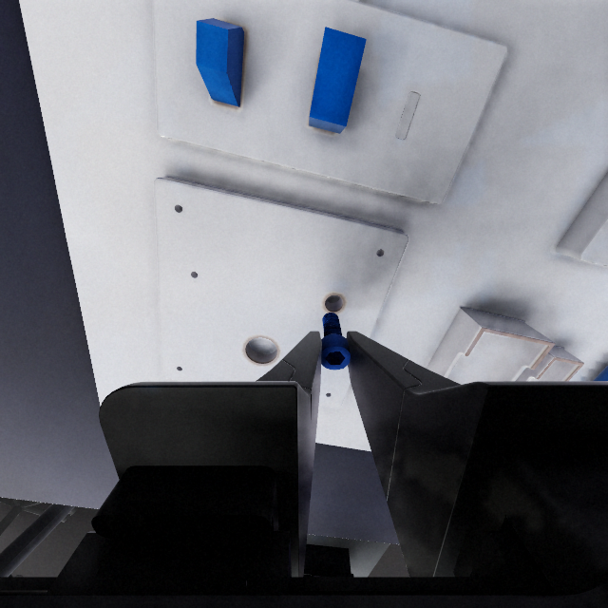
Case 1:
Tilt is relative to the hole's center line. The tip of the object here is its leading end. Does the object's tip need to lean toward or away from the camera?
It needs to lean away from the camera.

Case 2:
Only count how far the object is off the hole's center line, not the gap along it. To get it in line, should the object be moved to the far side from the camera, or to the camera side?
To the camera side, 4 mm.

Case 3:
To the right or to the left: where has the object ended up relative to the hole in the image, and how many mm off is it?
To the left, 3 mm

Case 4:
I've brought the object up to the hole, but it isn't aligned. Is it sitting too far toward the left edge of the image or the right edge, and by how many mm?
The left edge, 3 mm
